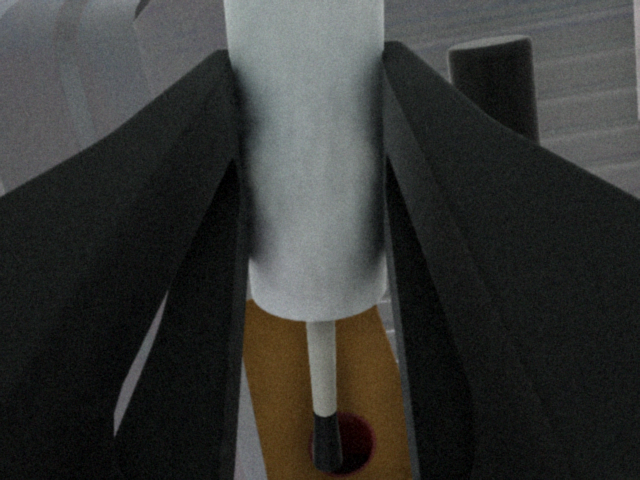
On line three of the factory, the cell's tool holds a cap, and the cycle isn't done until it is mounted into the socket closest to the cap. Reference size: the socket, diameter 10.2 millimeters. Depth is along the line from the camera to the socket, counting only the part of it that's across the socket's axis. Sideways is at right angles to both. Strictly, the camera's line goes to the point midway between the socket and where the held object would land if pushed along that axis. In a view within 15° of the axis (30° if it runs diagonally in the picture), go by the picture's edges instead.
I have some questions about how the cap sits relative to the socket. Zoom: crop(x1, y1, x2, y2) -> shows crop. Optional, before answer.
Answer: crop(190, 230, 440, 480)
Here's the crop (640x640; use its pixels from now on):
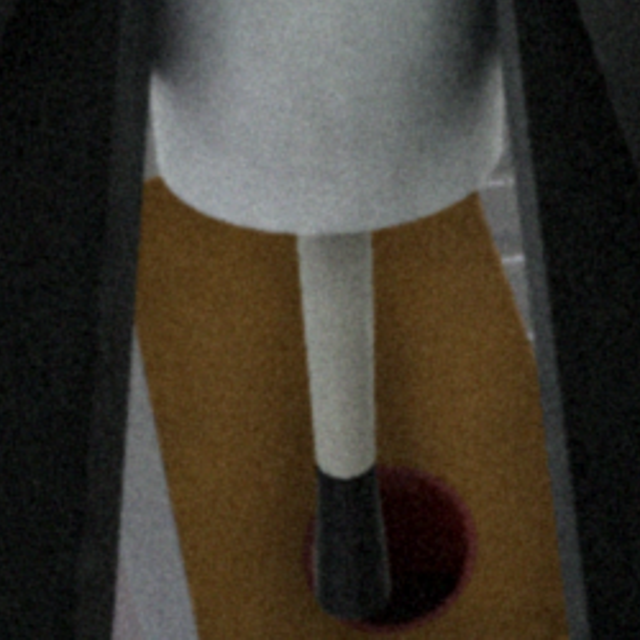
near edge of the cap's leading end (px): x=366, y=619
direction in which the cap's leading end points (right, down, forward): [0.04, 0.91, 0.42]
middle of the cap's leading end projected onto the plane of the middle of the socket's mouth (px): x=368, y=631
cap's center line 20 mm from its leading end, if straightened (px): x=287, y=446

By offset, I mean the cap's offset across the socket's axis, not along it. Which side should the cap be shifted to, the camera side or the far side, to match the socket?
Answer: The far side, 4.6 mm.

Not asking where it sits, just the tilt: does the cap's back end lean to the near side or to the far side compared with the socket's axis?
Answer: far side

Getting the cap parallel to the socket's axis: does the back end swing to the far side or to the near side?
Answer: near side

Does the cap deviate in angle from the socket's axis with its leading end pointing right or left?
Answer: left

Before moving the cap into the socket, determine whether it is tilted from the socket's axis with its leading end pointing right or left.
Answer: left
